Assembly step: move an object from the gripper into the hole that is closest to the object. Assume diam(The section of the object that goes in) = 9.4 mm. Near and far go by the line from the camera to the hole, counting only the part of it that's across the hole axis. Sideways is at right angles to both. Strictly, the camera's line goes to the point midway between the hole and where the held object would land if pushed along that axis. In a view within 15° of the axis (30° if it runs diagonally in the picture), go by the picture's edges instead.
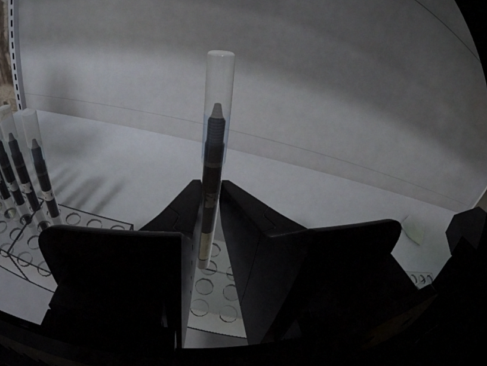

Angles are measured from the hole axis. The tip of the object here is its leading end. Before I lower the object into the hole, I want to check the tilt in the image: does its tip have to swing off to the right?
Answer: No
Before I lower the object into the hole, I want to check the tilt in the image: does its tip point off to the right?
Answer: Yes
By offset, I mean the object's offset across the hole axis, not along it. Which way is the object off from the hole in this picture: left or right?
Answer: left
